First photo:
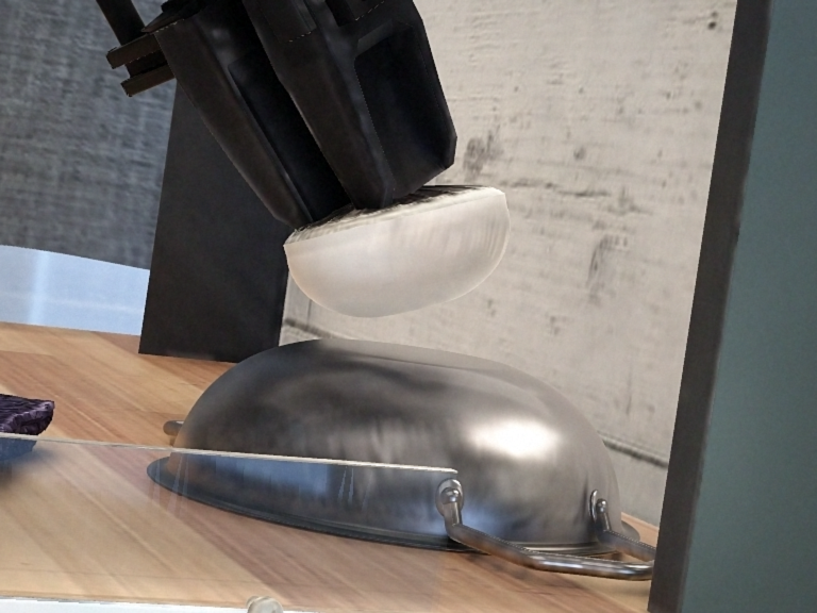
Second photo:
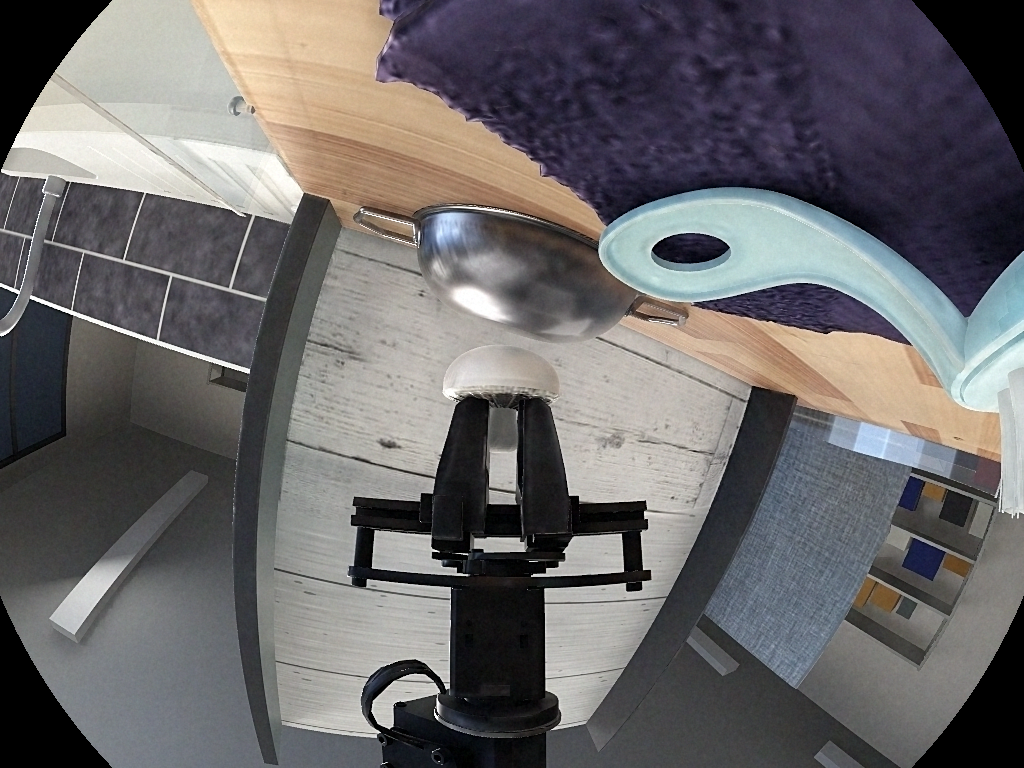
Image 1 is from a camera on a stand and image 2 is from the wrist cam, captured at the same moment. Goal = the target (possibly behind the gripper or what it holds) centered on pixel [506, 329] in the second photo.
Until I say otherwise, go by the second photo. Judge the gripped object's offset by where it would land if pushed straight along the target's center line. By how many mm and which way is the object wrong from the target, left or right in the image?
2 mm right
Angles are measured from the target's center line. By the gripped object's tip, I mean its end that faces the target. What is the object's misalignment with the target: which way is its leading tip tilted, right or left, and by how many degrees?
Left, 13.0 degrees
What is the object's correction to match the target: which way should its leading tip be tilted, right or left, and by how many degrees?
Right, 13.0 degrees
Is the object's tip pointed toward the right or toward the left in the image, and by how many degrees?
Toward the left, 13.0°
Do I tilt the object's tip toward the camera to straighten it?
Yes.
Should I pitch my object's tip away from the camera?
No.
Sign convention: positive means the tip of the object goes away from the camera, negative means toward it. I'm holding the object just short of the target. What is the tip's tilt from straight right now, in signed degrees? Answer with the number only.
15.8
